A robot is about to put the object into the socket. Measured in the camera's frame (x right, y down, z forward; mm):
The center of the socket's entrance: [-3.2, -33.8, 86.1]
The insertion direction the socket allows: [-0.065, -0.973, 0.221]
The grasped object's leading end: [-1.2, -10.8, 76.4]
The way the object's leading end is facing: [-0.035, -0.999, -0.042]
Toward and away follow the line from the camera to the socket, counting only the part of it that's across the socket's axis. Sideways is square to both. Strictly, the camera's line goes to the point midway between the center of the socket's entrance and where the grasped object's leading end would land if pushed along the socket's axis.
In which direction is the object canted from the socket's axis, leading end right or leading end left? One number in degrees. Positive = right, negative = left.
+2
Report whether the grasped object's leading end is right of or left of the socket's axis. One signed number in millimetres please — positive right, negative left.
+0.4
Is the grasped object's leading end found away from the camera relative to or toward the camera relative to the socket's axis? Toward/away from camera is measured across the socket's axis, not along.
toward
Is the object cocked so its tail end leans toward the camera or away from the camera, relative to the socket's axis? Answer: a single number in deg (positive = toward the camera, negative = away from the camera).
-15
